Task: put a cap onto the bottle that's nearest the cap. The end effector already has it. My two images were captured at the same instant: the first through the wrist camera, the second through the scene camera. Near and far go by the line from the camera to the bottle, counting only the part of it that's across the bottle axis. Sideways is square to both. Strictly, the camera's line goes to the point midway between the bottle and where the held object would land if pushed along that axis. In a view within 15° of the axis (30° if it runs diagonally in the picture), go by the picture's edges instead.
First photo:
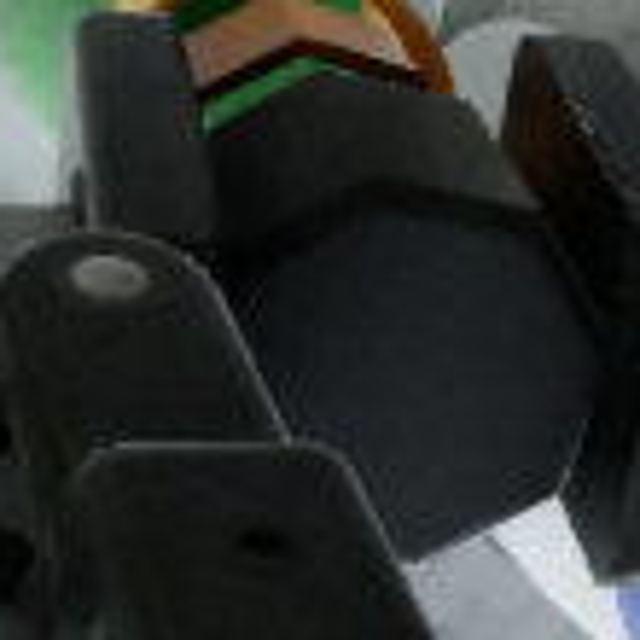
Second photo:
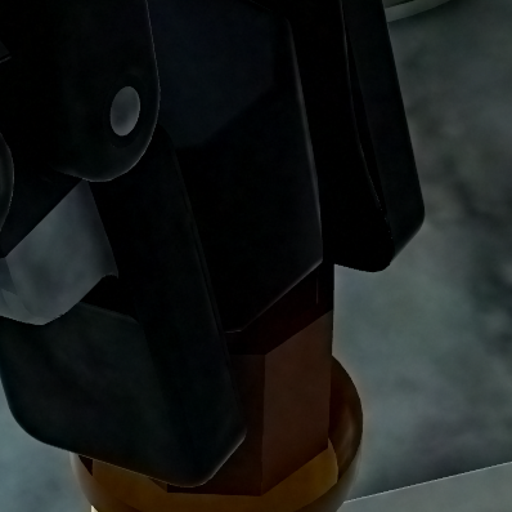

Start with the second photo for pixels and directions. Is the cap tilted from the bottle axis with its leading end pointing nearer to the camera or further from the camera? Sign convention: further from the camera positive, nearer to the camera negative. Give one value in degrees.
-1.6

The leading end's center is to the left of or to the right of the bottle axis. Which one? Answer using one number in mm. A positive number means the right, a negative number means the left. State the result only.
-3.3

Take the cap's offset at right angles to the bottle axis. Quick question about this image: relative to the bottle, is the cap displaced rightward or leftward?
It's displaced leftward.

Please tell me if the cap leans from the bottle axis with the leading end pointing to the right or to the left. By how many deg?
9.0° right

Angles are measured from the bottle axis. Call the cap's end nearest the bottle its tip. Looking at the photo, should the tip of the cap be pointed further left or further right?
It should be pointed further left.

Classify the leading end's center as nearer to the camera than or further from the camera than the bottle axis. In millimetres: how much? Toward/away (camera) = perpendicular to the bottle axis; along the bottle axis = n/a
0.3 mm further
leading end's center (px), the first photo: (333, 243)
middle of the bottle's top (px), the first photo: (312, 191)
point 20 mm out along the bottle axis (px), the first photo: (352, 273)
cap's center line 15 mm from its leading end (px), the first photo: (376, 341)
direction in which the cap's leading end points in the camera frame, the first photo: [-0.01, -0.37, 0.93]
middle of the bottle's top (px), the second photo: (218, 271)
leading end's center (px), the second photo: (182, 248)
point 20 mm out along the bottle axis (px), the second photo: (221, 105)
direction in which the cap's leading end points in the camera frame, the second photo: [0.17, 0.75, 0.64]
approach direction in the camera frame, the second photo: [0.02, 0.74, 0.67]
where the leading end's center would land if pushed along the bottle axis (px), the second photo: (182, 268)
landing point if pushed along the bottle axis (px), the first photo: (329, 234)
